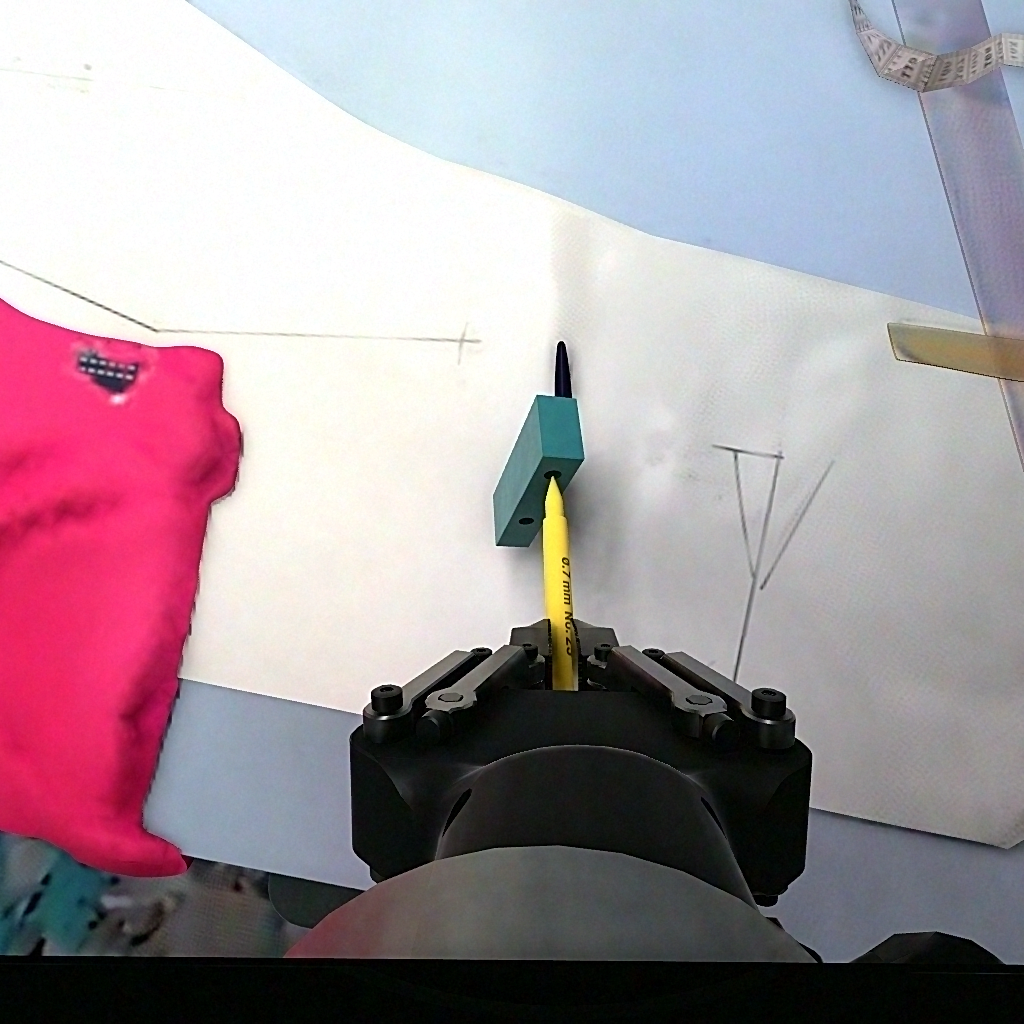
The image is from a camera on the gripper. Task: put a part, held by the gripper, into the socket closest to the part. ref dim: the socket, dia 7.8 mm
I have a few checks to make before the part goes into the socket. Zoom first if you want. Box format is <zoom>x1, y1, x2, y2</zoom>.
<zoom>500, 440, 600, 540</zoom>
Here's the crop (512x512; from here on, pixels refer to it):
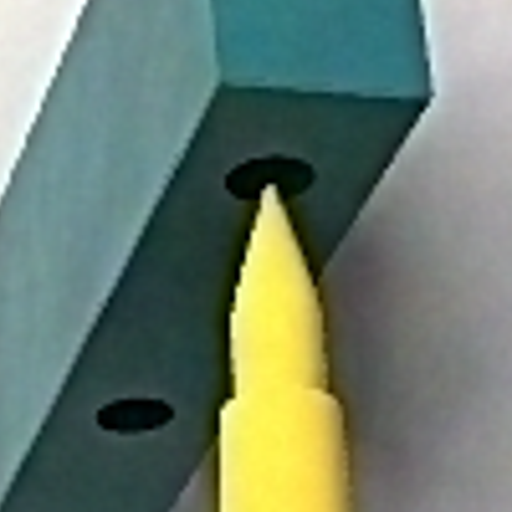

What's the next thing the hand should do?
Swing the part's rear end 3° to the right, pivoting on its leading end. Move the part 1.6 mm further from the camera. Then slide it straight in.

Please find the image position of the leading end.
x=270, y=184

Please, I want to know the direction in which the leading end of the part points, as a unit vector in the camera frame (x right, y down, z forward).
[-0.01, -0.88, 0.47]

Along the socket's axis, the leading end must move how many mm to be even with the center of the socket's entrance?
1.5 mm

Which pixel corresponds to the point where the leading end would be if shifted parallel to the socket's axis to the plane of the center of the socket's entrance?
x=269, y=169

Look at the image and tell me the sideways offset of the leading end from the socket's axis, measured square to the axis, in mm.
1.6
